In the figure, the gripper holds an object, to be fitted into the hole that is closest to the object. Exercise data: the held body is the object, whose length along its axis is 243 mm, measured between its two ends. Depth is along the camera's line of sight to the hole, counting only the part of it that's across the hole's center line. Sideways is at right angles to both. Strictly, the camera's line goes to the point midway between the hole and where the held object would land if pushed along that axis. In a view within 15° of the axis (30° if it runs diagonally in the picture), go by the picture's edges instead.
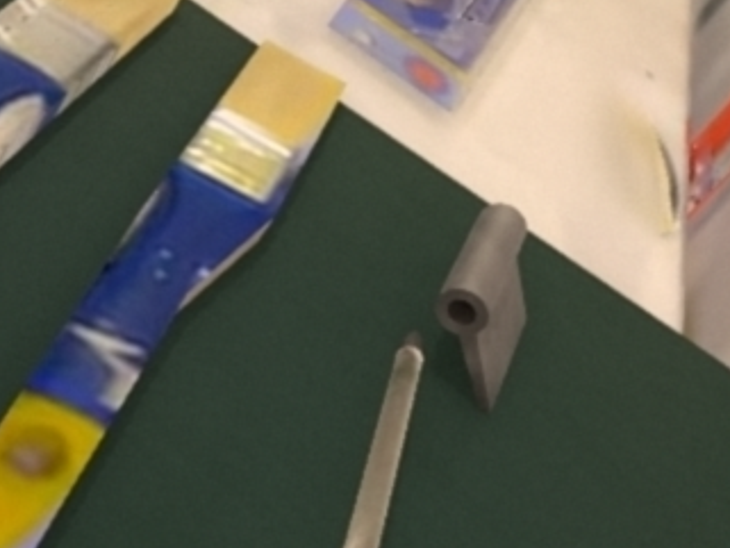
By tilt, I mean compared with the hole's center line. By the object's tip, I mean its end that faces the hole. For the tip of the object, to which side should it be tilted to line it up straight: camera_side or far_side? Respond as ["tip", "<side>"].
["tip", "camera_side"]

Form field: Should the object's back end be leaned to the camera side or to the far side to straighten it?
The back end should be leaned 8° to the far side.

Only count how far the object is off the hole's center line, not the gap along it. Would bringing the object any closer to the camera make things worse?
Yes

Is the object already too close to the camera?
Yes

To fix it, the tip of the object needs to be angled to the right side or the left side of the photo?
It needs to be angled to the right side.

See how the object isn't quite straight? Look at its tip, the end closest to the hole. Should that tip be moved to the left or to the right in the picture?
Right
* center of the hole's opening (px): [461, 312]
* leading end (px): [415, 334]
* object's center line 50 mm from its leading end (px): [383, 468]
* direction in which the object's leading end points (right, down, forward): [0.06, -0.33, 0.94]
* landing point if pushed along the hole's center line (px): [436, 293]
